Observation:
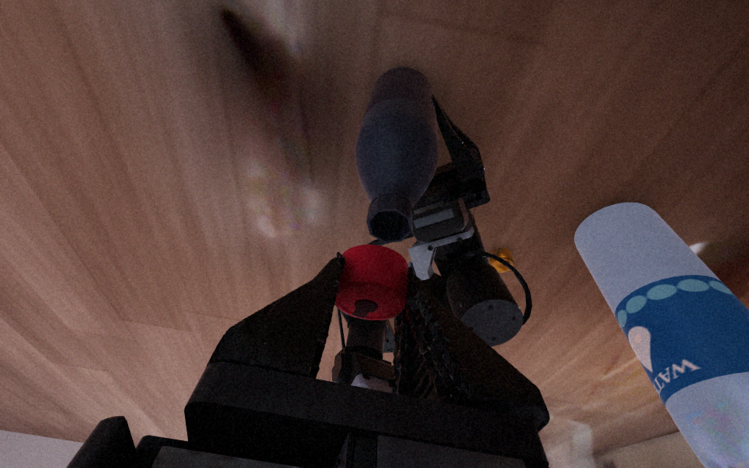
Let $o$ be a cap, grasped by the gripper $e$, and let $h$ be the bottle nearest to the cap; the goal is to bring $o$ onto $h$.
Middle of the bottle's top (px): [389, 226]
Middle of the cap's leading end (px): [373, 266]
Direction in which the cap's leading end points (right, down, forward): [0.10, -0.74, 0.66]
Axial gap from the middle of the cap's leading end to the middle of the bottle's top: 41 mm
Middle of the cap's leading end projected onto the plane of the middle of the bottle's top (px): [380, 211]
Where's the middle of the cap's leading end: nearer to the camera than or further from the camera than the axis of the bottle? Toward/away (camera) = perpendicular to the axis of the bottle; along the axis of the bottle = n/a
Nearer
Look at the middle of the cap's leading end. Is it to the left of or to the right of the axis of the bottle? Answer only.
Left
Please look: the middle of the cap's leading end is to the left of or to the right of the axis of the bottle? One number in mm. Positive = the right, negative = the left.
-6
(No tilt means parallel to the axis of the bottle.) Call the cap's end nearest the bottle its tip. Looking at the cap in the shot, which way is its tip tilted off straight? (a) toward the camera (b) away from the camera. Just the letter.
a
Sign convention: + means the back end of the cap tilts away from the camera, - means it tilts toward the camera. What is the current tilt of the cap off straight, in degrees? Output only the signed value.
+6
